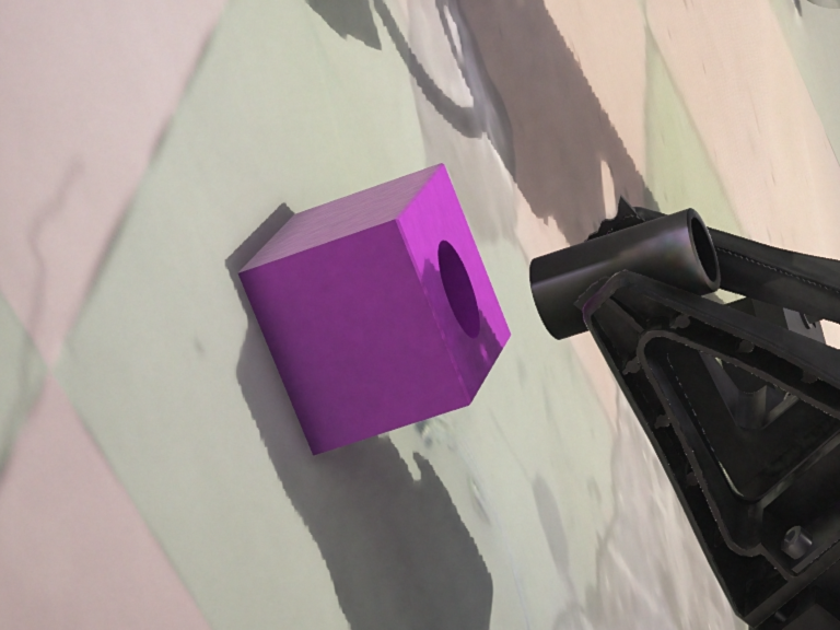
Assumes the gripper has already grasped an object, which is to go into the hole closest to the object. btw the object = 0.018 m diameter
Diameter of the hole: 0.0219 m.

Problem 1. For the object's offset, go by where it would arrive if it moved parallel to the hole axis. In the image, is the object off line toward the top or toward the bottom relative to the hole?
Toward the bottom
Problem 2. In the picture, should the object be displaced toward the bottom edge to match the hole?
No
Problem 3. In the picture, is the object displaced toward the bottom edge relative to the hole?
Yes
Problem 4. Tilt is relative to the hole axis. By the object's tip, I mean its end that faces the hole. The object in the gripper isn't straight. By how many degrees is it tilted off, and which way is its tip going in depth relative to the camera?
3°, tip away from the camera
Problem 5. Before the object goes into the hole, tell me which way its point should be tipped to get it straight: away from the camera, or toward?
Toward
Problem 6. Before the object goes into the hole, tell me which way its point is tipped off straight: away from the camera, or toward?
Away
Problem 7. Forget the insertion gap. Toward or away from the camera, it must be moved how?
Away from the camera
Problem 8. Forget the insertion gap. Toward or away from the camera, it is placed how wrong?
Too much toward the camera
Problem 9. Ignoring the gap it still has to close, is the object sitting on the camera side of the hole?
Yes
